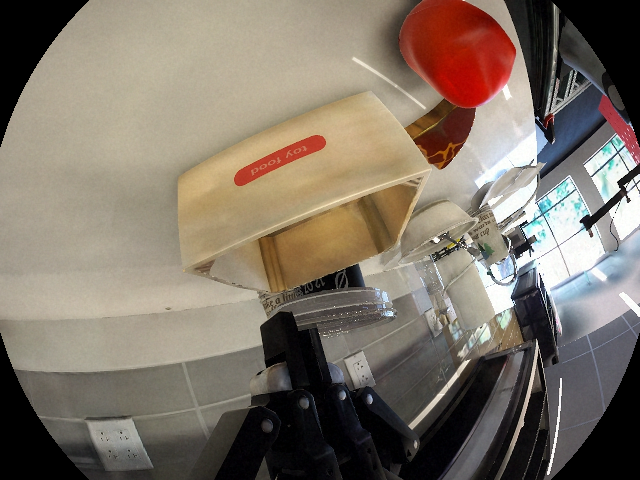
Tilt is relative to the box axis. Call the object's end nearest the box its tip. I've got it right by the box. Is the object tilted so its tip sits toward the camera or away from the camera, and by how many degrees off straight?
Tip away from the camera, 7.8°
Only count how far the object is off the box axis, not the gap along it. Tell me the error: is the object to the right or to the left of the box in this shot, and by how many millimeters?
To the left, 7 millimeters
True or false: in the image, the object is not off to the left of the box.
False
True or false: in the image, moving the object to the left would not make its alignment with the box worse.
False
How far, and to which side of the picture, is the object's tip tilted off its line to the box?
9.8° to the right
